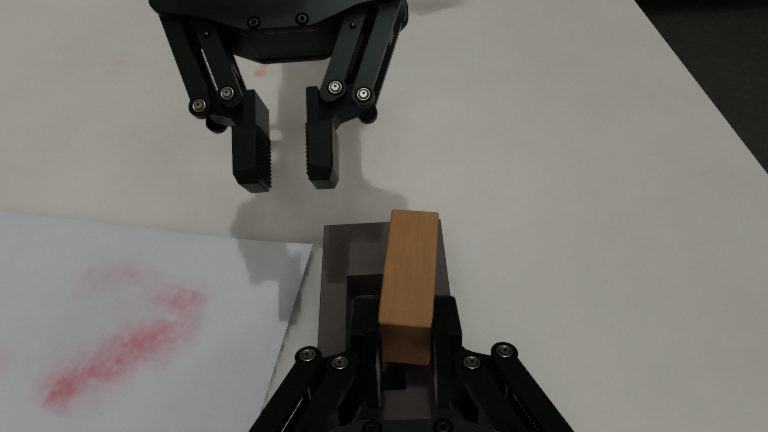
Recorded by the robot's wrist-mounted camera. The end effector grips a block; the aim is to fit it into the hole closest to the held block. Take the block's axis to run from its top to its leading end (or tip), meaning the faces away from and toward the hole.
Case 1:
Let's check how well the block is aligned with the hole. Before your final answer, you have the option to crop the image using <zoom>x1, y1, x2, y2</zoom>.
<zoom>310, 210, 520, 420</zoom>
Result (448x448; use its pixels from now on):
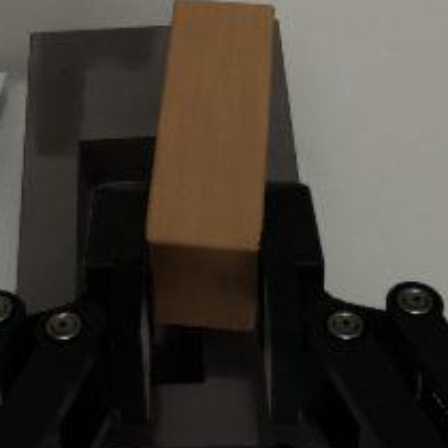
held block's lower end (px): [211, 204]
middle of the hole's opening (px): [136, 251]
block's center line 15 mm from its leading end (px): [213, 161]
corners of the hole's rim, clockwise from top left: [78, 140], [190, 134], [205, 382], [73, 389]
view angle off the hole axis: 28°
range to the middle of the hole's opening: 20.8 cm
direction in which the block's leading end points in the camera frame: [0.03, 0.61, 0.79]
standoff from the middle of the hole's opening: 13.3 mm
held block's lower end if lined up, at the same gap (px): [131, 215]
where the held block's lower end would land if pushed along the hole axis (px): [212, 241]

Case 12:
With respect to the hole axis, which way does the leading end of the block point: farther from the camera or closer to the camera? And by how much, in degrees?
2° farther

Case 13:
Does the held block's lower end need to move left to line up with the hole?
yes

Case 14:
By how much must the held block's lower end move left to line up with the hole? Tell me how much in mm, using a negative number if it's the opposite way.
+14.0

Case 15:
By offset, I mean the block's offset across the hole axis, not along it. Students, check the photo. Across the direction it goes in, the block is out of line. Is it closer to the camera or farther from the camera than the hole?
Farther

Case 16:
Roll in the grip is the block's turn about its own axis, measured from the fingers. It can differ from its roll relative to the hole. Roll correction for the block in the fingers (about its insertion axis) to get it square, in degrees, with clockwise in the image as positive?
-6°

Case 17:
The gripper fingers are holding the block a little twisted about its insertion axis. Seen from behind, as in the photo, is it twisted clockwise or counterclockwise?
Clockwise

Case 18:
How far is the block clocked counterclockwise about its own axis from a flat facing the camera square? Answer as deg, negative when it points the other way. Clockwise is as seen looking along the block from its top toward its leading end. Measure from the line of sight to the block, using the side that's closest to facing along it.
-3

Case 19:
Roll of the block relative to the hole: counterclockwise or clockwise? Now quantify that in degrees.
8° clockwise

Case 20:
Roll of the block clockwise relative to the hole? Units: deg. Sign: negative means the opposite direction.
+8

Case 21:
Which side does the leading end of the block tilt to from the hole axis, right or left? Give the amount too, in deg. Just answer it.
1° left
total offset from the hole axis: 14.1 mm
